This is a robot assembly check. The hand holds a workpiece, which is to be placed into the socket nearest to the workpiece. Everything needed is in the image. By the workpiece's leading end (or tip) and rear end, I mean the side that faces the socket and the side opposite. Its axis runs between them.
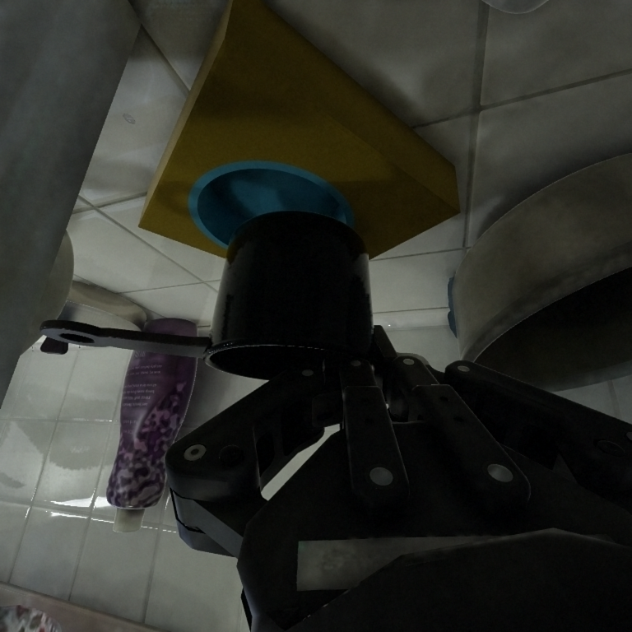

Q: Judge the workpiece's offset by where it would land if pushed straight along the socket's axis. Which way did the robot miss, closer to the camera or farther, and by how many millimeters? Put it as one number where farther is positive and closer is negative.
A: +3 mm
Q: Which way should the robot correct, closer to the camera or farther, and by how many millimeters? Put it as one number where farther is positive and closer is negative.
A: -3 mm
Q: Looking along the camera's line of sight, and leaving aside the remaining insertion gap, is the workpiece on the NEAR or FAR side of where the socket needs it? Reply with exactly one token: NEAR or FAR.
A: FAR
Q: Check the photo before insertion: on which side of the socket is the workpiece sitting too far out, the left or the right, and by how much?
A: The right, 15 mm
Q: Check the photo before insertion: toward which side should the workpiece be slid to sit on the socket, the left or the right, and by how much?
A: The left, 15 mm
